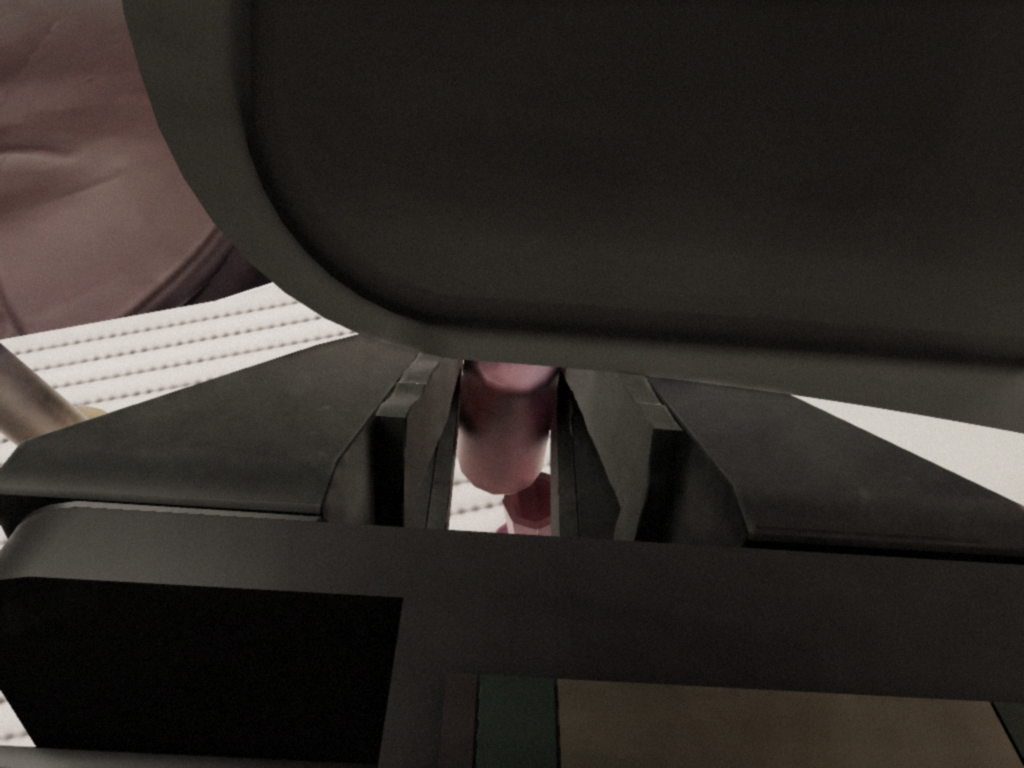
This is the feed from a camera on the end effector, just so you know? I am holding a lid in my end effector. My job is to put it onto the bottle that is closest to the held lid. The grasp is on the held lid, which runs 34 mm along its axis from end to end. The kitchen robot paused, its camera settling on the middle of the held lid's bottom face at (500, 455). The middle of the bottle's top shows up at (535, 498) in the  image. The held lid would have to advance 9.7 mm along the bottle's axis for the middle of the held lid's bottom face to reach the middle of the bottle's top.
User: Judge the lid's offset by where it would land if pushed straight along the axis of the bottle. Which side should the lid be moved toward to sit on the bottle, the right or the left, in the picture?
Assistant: right

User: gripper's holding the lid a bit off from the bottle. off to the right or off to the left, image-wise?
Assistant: to the left

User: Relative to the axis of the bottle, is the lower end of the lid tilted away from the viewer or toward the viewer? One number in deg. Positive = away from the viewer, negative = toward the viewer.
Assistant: 2

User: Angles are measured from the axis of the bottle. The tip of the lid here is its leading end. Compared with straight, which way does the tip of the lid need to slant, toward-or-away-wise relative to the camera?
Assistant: Toward the camera

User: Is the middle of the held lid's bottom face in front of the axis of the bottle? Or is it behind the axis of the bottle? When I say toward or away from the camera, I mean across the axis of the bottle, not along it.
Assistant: behind

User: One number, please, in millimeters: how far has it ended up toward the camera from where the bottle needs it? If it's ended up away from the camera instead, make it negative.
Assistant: -5 mm
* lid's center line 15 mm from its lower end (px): (505, 413)
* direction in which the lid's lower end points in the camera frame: [-0.07, 0.54, 0.84]
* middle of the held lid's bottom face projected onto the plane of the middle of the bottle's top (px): (504, 479)
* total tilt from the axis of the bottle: 9 degrees
